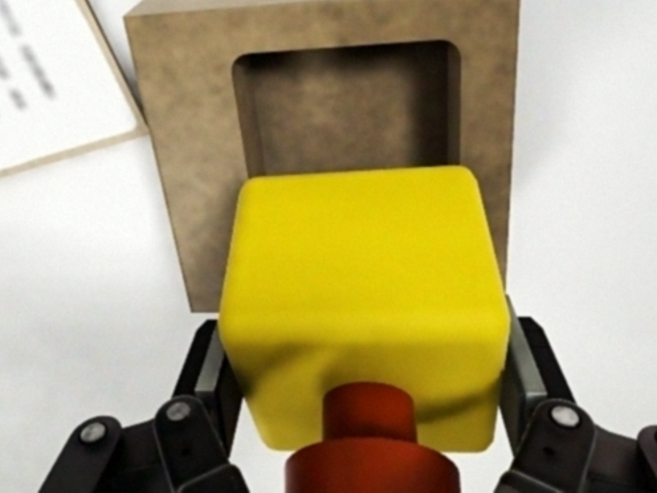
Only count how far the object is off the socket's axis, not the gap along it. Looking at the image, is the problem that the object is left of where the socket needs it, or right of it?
It's right of it.
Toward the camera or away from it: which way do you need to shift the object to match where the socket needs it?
Toward
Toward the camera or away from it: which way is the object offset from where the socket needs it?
Away
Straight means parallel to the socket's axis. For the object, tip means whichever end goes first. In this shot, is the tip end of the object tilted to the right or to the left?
It's tilted to the left.
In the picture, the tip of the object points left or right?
left
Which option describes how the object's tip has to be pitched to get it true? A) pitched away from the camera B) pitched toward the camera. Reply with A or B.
A
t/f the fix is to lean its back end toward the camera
true
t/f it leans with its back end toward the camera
false
